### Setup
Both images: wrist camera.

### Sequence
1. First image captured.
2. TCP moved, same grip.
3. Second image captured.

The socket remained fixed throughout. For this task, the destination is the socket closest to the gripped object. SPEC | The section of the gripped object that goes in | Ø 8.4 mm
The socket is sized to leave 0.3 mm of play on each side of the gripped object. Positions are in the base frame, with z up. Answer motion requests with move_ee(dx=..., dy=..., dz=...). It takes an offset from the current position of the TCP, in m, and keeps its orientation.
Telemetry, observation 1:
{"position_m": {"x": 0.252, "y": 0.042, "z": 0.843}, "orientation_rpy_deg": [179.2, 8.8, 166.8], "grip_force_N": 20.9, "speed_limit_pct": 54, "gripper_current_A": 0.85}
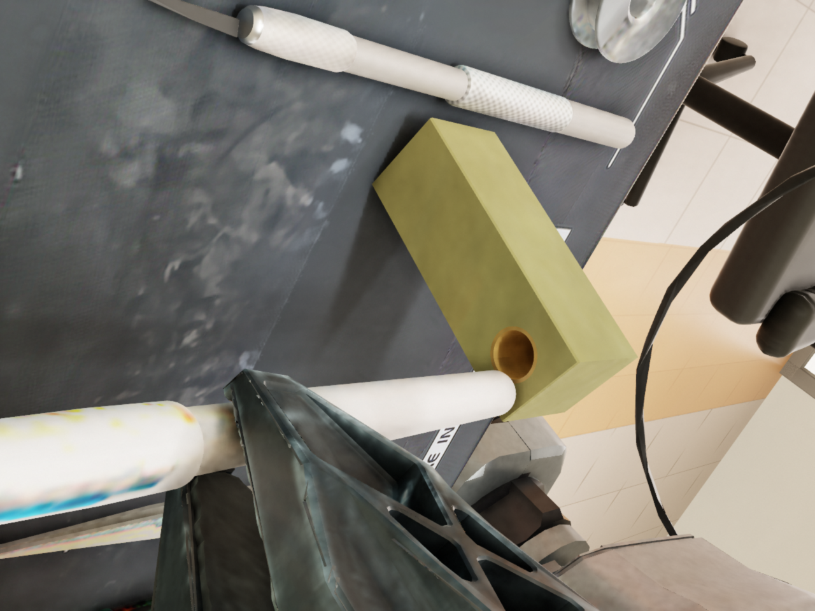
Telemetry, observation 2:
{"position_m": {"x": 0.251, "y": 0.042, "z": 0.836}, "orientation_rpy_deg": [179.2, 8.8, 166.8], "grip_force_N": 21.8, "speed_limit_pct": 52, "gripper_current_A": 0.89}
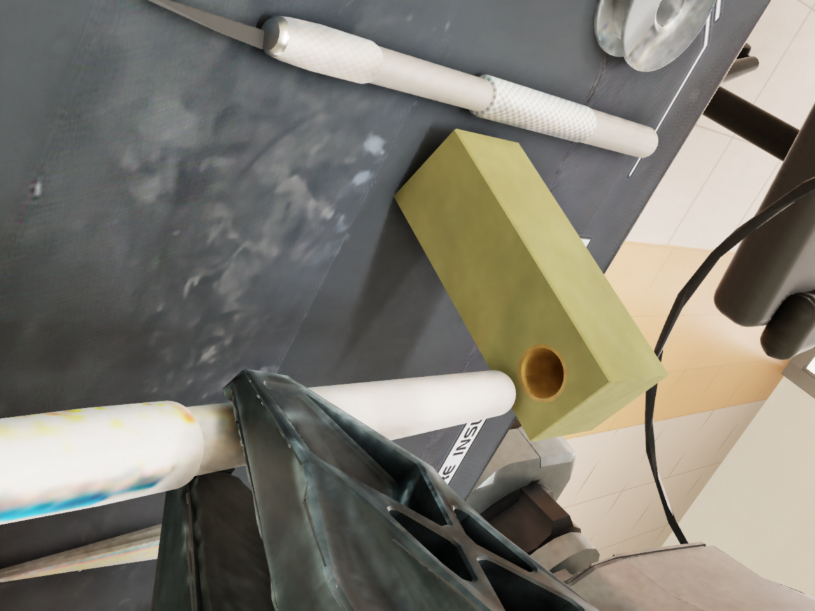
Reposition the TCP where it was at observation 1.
move_ee(dx=0.001, dy=0.000, dz=0.007)
